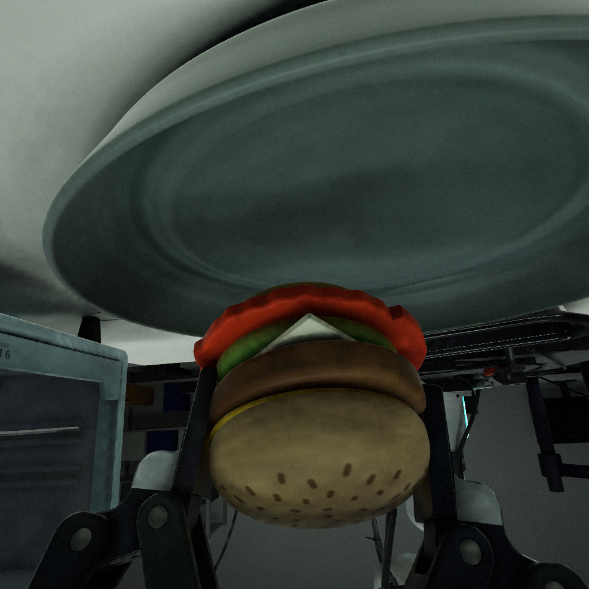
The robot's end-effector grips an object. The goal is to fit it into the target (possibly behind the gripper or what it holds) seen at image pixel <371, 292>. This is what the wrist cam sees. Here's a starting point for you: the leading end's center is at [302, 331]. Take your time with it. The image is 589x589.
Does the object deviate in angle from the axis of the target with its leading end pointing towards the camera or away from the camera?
Away
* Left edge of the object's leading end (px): [227, 341]
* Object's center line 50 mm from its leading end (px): [312, 464]
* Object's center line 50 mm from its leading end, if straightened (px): [310, 471]
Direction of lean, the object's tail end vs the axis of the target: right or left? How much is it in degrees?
Right, 3 degrees
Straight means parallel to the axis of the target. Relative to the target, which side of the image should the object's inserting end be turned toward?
Right
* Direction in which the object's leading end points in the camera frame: [-0.05, -0.74, 0.67]
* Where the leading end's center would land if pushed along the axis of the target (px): [299, 284]
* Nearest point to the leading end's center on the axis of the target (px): [377, 335]
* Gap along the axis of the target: 19.8 mm
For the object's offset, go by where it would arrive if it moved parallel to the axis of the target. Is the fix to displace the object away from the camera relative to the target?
Yes
